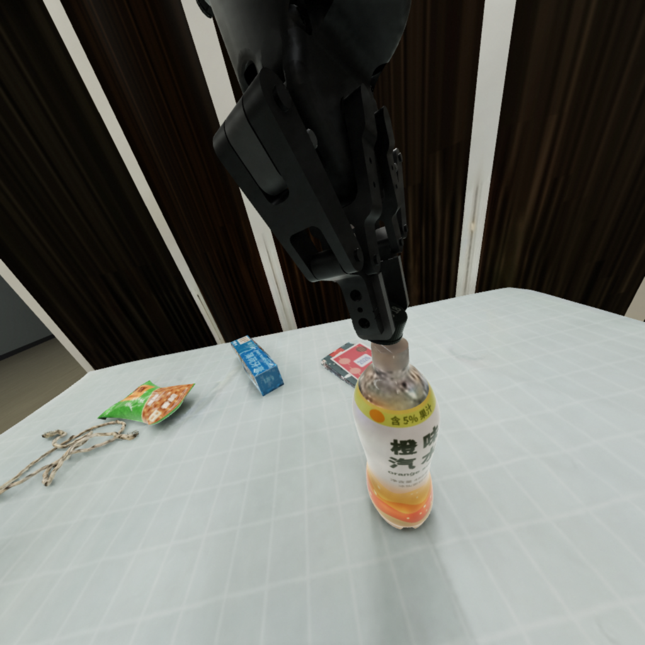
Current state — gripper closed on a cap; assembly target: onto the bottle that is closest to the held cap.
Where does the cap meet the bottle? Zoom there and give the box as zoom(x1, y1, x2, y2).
zoom(330, 270, 430, 370)
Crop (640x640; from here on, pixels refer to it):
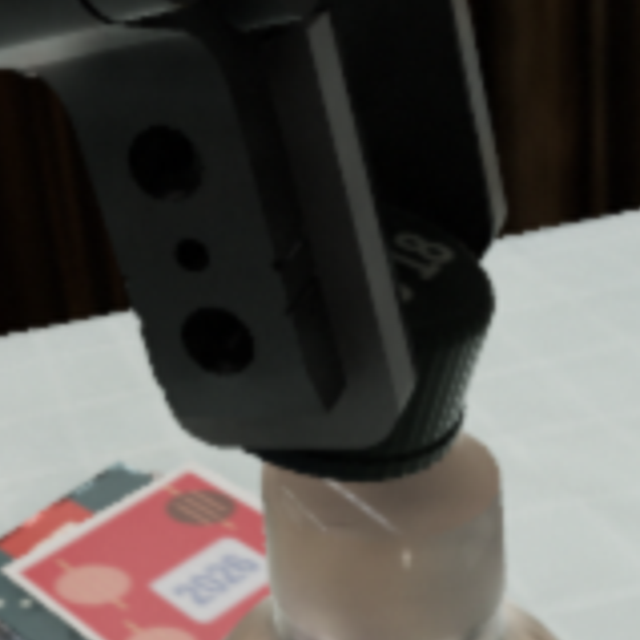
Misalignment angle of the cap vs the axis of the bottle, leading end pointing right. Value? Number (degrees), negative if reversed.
-17
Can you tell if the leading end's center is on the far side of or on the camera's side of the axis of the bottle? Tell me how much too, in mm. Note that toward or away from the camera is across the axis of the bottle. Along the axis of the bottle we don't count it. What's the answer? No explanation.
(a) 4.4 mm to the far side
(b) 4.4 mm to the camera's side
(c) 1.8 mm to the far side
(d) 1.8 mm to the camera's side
c
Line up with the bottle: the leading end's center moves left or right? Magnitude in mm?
6.0 mm right
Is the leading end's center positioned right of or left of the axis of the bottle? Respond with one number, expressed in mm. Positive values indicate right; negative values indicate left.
-6.0
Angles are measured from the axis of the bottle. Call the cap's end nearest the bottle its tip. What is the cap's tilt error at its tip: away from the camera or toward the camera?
The tip is off by 6° away from the camera.
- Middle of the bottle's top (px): (377, 472)
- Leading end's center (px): (313, 387)
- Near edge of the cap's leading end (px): (311, 479)
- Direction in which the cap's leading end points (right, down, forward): [-0.08, 0.81, 0.58]
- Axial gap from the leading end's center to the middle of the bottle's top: 9.9 mm
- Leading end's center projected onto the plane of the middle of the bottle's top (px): (319, 465)
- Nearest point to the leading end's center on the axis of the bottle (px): (372, 393)
